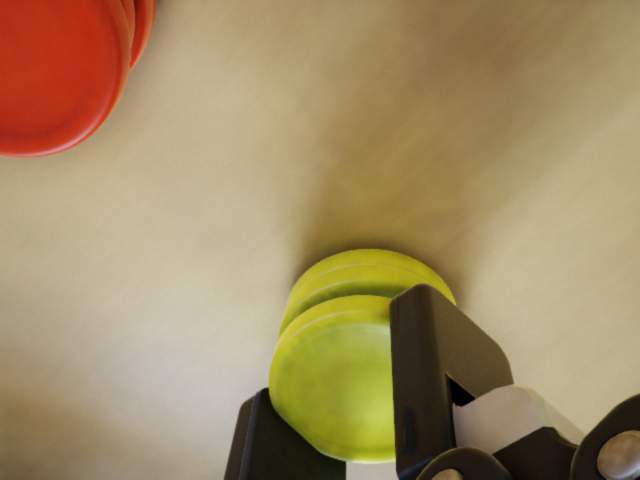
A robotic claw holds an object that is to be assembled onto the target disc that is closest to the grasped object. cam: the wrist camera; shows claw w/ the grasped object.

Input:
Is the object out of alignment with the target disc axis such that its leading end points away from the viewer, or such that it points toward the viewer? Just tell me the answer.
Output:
away
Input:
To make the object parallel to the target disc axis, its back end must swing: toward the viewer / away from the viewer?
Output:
away
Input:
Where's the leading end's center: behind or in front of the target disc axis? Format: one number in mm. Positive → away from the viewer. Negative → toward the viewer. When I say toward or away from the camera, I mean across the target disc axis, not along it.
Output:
0
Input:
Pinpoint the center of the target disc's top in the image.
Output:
[368, 356]
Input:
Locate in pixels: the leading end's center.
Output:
[365, 372]
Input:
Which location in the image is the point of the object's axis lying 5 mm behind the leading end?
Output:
[364, 391]
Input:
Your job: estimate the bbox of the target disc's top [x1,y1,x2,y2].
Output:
[277, 281, 461, 420]
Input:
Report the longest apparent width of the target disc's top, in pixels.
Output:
185
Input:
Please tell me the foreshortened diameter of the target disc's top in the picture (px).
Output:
138
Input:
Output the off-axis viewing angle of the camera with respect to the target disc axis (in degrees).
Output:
42
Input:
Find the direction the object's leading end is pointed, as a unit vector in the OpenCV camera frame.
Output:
[0.09, -0.47, 0.88]
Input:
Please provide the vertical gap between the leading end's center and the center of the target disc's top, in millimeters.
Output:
4
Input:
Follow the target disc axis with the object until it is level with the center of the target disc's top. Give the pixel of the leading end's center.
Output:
[366, 357]
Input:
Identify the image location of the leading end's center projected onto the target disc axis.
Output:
[367, 371]
